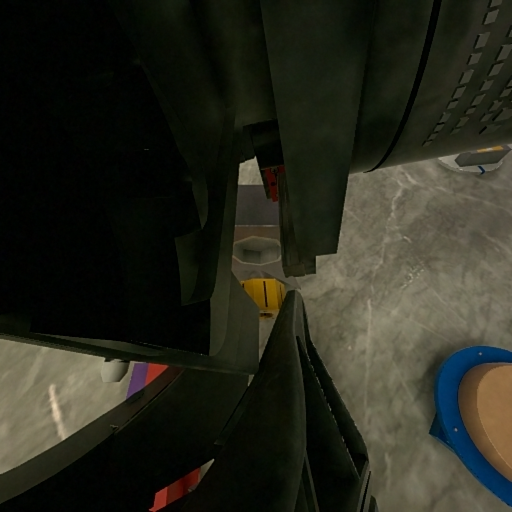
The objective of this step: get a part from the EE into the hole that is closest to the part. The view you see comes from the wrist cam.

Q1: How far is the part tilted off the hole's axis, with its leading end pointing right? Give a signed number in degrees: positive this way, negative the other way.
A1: -4.6
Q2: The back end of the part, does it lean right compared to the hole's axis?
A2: yes
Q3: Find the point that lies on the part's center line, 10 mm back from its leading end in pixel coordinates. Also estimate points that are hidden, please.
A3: [258, 303]
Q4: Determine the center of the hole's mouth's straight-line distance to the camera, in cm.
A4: 13.8 cm
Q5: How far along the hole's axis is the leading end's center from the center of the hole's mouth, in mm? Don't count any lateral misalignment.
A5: 23.8 mm
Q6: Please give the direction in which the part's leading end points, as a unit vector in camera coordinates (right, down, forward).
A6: [-0.07, -0.89, 0.45]
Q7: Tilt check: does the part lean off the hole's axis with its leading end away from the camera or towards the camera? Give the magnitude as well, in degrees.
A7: towards, 2.1°
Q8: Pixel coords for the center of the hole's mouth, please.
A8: [257, 252]
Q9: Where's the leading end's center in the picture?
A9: [256, 286]
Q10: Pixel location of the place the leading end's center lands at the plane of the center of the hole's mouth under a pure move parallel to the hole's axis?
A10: [257, 252]
